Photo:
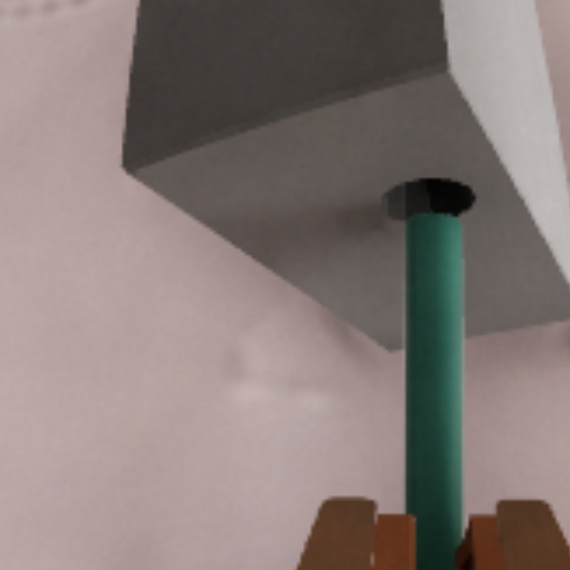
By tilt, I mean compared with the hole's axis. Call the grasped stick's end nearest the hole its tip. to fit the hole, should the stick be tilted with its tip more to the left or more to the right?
left
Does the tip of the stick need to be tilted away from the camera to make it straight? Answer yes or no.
yes
